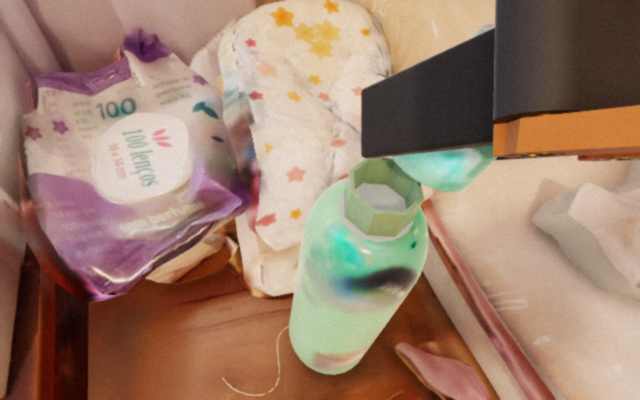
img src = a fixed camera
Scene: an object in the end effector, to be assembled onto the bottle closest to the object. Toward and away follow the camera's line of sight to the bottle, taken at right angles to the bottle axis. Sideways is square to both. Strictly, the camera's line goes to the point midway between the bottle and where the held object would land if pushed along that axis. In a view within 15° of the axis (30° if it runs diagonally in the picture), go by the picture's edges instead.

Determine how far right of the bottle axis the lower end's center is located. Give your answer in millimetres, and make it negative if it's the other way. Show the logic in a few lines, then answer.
Lower end at (428, 154), bottle at (386, 184)
Gap along the axis ≈ 14.6 mm
Pushed straight on, it lands at (414, 181)
Its miss has a component of 25.1 px right
Scale that way ≈ 2.8 px/mm
Offset = 25.1 / 2.8 = 9.0 mm
Answer: +9.0
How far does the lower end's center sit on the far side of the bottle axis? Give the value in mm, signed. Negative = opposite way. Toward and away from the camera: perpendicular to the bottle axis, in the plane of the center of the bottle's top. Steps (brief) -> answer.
Lower end at (428, 154), bottle at (386, 184)
Gap along the axis ≈ 14.6 mm
Pushed straight on, it lands at (414, 181)
Its miss has a component of 12.9 px farther from the camera
Scale that way ≈ 2.02 px/mm
Offset = 12.9 / 2.02 = 6.4 mm
Answer: +6.4
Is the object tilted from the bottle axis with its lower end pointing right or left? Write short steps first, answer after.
Lower end at (428, 154)
10 mm back along its center line: (445, 132)
If it were straight, that would be at (438, 132)
The difference has a component of 6.2 px right
At about 3.24 px/mm, that's 6.2 / 3.24 = 1.9 mm
Its top leans asin(1.9 / 10) = 11° that way, so its lower end points left
Answer: left
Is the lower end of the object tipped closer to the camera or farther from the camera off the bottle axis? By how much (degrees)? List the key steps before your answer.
If it were straight, the object would be seen about 49° from end-on
It's seen about 59° from end-on
Its top leans 59 - 49 = 10° farther from the camera, so its lower end points closer to the camera
Answer: closer, 10°
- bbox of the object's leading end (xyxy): [383, 120, 471, 193]
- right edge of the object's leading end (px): (471, 180)
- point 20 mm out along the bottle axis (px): (401, 144)
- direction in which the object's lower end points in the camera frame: [-0.35, 0.61, 0.71]
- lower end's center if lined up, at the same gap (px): (397, 156)
